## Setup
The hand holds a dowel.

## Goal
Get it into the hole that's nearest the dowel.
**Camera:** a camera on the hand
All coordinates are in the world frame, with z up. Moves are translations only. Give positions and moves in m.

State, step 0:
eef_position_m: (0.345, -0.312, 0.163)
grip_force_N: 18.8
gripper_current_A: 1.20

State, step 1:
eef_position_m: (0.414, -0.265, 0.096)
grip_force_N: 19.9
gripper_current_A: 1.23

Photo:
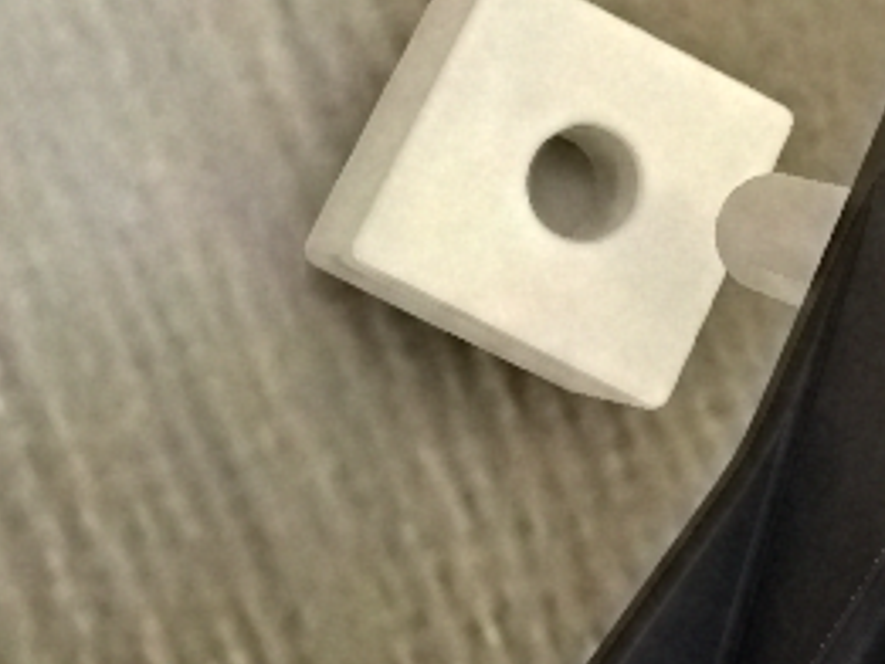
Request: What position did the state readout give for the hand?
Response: (0.414, -0.265, 0.096)
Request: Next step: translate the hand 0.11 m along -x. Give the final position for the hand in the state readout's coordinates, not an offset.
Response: (0.304, -0.265, 0.096)
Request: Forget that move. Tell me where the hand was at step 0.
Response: (0.345, -0.312, 0.163)
